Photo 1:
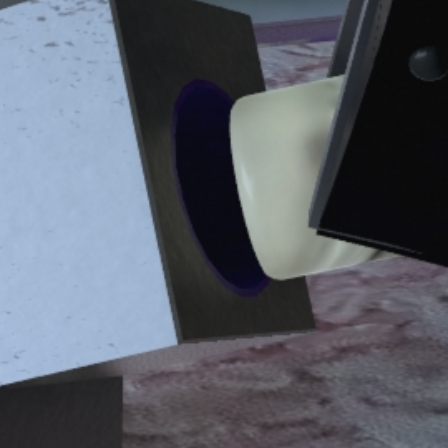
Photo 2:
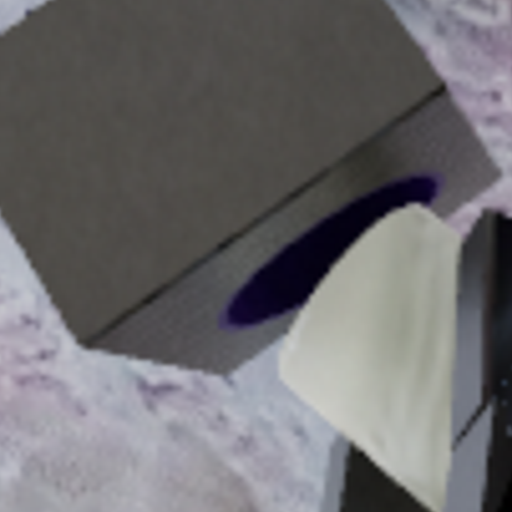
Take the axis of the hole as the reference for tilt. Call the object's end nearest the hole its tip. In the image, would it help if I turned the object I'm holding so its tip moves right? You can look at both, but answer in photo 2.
Yes
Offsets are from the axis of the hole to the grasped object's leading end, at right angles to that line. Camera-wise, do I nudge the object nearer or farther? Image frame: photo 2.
nearer
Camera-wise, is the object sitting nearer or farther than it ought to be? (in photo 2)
farther
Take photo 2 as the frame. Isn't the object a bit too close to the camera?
No
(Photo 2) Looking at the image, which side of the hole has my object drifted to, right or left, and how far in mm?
Left, 0.9 mm
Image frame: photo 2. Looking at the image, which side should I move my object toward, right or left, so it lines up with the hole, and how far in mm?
Right, 0.9 mm
